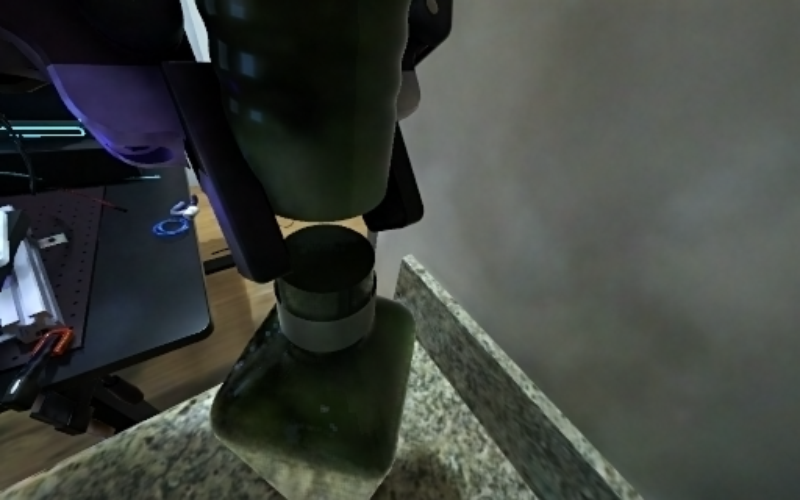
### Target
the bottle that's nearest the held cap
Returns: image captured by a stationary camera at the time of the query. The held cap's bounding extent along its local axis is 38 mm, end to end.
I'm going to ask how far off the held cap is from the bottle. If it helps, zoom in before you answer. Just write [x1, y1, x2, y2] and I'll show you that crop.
[190, 0, 580, 390]
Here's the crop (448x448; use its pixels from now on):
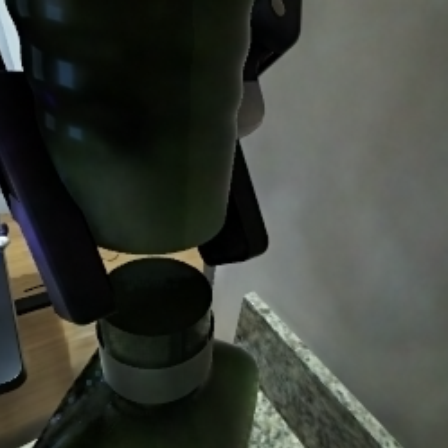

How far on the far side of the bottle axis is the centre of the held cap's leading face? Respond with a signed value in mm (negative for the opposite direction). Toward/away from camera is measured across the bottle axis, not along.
2

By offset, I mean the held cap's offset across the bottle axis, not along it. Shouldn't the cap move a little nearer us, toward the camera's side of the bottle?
Yes

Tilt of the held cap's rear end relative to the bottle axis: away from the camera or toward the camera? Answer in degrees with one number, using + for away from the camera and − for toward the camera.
-1

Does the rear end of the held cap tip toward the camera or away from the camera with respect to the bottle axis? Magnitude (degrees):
Toward, 1 degree

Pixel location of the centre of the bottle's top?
[156, 291]

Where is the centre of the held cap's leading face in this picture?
[148, 206]

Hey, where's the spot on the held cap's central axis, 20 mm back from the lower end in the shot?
[143, 92]

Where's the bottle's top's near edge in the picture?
[158, 336]

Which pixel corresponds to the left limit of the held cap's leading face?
[62, 204]

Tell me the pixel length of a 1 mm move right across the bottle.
4.3

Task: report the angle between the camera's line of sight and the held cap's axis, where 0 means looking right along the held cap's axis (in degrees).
59 degrees

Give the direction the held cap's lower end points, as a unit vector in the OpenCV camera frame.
[-0.16, 0.71, 0.68]

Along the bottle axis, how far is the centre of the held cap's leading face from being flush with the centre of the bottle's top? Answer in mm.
22 mm

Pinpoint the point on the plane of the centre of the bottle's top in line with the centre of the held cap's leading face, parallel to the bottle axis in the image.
[152, 287]
